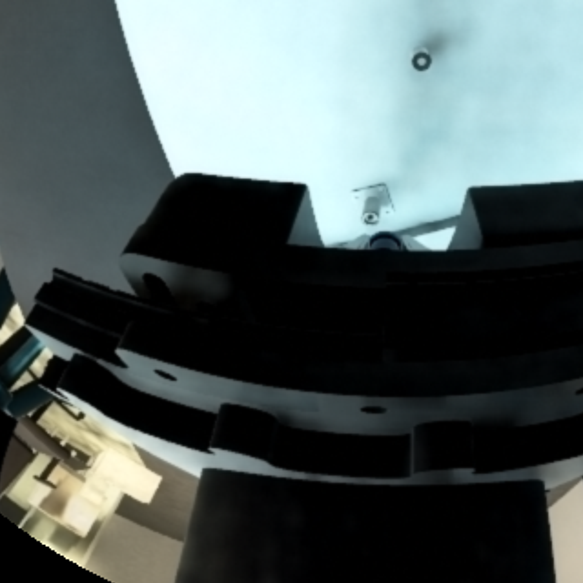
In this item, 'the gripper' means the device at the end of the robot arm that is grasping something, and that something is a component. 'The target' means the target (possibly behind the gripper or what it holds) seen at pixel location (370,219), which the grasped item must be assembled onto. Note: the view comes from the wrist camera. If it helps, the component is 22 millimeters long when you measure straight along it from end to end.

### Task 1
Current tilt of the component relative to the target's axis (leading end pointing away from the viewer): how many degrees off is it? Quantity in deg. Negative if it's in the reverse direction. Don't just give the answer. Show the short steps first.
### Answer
If it were straight, the component would be seen about 35° from end-on
It's seen about 27° from end-on
Its rear end leans 35 - 27 = 8° toward the viewer, so its leading end points away from the viewer
So: +8
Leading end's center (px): (384, 245)
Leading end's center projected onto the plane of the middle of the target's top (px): (386, 220)
